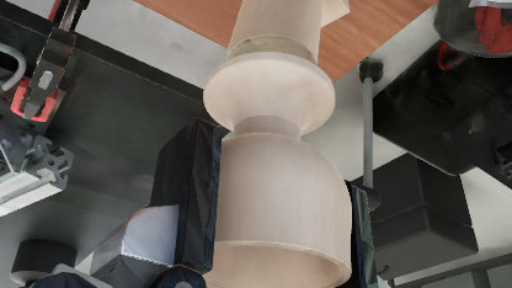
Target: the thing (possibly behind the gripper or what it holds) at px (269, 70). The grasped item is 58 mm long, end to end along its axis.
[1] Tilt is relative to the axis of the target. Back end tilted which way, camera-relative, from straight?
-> Away from the camera.
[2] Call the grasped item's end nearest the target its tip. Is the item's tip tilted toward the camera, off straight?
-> Yes.
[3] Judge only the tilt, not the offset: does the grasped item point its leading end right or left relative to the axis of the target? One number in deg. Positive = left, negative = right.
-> -2
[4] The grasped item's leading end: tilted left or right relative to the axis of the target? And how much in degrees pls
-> Right, 2 deg
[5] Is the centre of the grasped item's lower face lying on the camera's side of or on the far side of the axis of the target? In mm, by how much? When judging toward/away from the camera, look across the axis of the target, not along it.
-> Camera's side, 2 mm
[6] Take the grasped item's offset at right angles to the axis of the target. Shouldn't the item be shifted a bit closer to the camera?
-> No
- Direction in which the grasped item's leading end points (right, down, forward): [0.06, -0.86, 0.50]
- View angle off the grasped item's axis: 53 deg
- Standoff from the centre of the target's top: 12 mm
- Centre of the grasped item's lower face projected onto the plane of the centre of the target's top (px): (269, 65)
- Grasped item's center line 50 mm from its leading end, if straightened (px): (268, 241)
